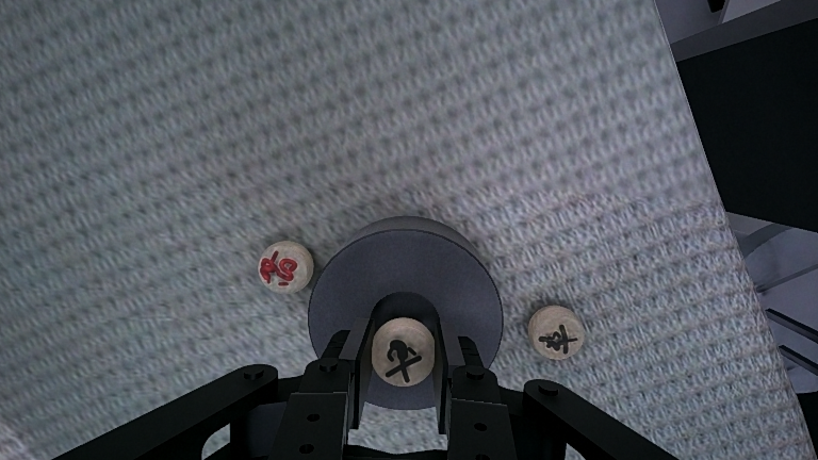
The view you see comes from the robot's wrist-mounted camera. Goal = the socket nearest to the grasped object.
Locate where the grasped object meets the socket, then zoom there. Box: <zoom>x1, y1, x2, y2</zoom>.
<zoom>350, 240, 510, 400</zoom>
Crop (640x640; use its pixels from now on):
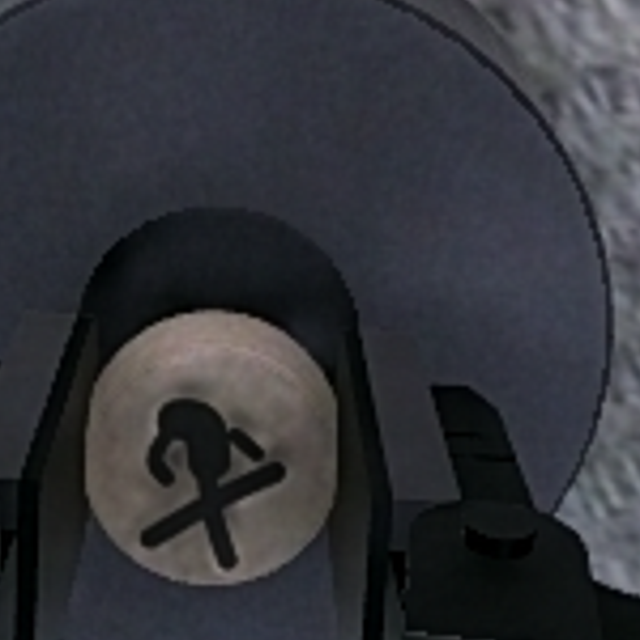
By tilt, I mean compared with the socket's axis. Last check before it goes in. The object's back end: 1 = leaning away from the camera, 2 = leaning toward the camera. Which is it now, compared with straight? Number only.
2
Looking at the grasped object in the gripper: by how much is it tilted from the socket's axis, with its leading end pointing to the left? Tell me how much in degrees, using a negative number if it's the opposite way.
1
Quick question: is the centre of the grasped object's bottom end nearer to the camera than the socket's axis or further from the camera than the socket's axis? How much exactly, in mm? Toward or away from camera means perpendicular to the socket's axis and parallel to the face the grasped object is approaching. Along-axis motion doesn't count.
Further, 3.2 mm
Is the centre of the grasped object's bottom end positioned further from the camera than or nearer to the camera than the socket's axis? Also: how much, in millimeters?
Further, 3.2 mm
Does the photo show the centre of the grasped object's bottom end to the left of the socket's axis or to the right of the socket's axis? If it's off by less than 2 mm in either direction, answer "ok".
ok
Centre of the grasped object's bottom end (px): (214, 421)
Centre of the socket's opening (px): (217, 339)
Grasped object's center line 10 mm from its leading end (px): (210, 467)
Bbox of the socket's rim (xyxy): [76, 206, 359, 467]
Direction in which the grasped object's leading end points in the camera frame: [0.02, -0.14, 0.99]
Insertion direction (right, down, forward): [0.04, -0.22, 0.98]
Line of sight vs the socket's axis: 26°
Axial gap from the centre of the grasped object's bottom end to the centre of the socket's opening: 11.5 mm
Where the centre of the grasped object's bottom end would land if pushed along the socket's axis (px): (219, 367)
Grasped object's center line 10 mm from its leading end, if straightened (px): (208, 474)
